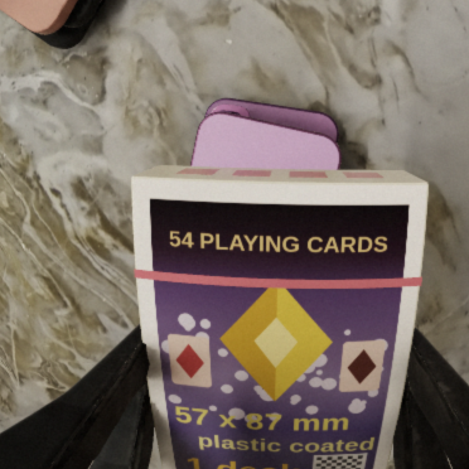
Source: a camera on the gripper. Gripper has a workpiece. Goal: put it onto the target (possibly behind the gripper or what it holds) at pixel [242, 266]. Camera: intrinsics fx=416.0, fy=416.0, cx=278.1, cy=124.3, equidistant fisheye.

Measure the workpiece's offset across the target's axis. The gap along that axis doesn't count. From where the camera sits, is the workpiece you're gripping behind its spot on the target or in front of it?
In front
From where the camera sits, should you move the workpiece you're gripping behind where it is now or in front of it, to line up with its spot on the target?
Behind
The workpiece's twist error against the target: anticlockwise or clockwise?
The twist error is anticlockwise.
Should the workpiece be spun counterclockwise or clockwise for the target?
Clockwise
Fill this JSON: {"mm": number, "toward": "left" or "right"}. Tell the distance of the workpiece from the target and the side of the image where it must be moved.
{"mm": 18, "toward": "left"}
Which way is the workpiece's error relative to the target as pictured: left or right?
Right
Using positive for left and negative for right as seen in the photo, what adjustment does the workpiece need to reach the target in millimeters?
+18 mm
